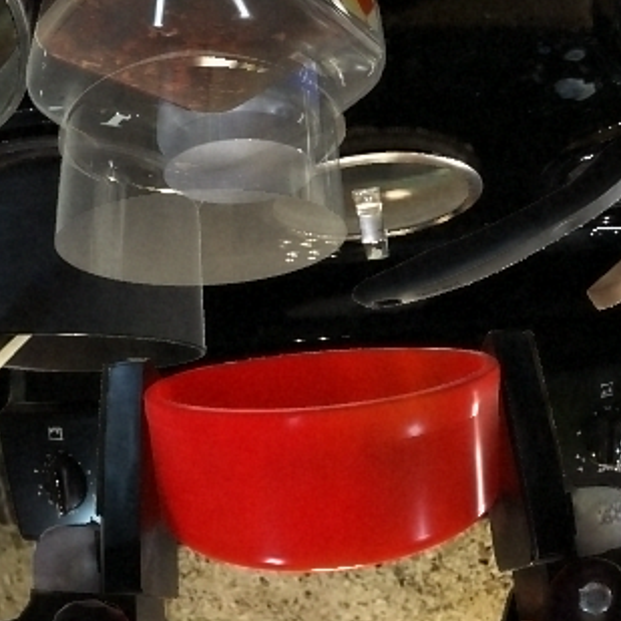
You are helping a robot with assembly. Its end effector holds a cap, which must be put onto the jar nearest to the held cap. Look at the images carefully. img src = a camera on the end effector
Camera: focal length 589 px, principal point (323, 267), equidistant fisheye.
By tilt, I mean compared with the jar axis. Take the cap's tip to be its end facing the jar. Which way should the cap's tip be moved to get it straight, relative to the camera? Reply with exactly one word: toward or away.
away
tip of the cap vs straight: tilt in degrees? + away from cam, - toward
-15°
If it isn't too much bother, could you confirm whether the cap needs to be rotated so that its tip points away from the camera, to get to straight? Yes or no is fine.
Yes
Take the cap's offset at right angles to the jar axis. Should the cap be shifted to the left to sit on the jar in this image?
Yes
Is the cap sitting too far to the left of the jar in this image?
No
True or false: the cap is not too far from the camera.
True
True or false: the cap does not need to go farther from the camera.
False
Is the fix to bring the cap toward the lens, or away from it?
Away from the lens, 3.2 mm.
